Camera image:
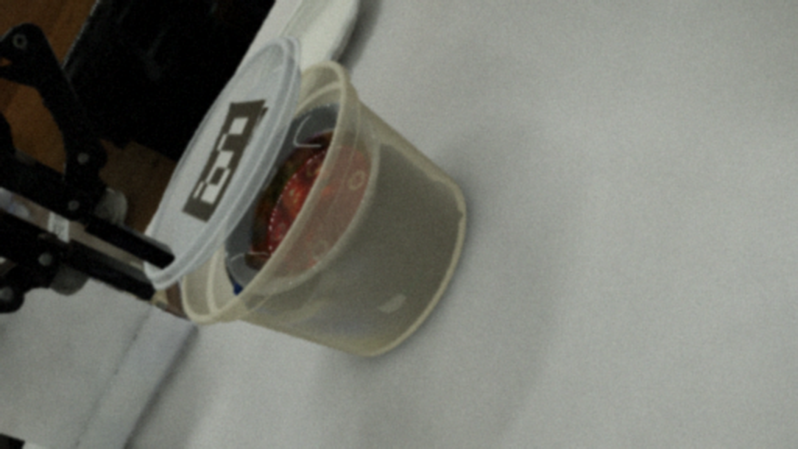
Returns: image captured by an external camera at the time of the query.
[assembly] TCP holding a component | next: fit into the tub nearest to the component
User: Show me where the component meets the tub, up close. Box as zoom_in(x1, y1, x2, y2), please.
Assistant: zoom_in(0, 0, 430, 430)
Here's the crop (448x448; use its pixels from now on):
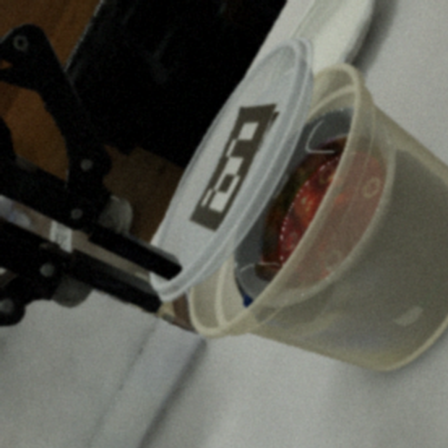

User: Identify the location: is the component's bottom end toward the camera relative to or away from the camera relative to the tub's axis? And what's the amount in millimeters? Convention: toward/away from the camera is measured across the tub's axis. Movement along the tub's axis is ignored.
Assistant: 33.4 mm away

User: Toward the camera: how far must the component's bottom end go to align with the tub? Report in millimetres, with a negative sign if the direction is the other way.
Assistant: 33.4

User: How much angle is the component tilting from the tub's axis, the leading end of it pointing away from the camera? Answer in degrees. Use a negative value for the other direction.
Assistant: -1

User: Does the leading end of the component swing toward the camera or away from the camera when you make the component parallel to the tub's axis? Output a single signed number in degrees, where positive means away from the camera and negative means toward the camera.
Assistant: 1

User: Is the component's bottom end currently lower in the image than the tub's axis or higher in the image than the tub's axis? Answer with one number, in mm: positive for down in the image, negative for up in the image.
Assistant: -2.4

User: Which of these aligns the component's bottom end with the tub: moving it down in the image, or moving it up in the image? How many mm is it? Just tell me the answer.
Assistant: 2.4 mm down
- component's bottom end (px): [243, 173]
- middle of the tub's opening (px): [267, 193]
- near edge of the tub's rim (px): [312, 219]
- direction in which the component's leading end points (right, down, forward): [0.78, 0.44, 0.44]
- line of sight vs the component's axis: 76°
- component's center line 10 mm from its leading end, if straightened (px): [222, 162]
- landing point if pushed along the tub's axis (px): [249, 176]
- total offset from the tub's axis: 33.4 mm
